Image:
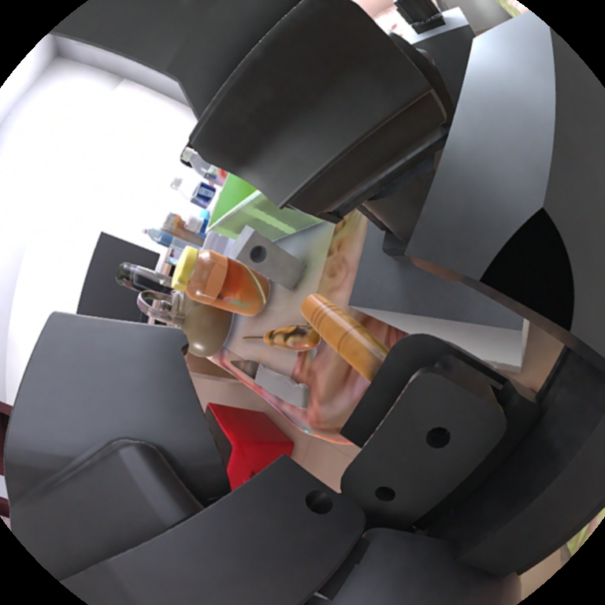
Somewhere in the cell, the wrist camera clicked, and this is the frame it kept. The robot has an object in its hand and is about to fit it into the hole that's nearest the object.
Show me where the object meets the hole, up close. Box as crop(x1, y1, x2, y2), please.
crop(150, 170, 380, 400)
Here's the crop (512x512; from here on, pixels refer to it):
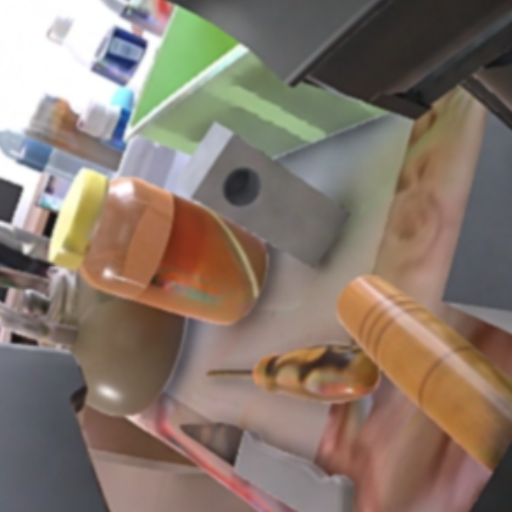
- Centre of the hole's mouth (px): [242, 187]
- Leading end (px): [363, 302]
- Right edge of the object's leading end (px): [389, 295]
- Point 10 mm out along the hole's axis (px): [247, 191]
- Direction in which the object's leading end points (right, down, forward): [-0.45, -0.42, 0.79]
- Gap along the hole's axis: 161 mm
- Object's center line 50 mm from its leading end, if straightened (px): [452, 381]
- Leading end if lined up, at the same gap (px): [391, 312]
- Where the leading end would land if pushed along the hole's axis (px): [221, 178]
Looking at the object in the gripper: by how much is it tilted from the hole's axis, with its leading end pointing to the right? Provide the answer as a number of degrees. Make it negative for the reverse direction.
1
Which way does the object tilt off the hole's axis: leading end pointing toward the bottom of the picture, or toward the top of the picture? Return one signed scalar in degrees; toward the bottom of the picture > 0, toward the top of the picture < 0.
1
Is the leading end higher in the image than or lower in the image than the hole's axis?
Higher
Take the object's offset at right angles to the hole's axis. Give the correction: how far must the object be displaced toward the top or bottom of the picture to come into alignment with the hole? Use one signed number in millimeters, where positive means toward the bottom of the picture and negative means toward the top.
+7 mm
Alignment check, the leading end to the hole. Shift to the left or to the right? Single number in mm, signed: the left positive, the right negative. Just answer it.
-12
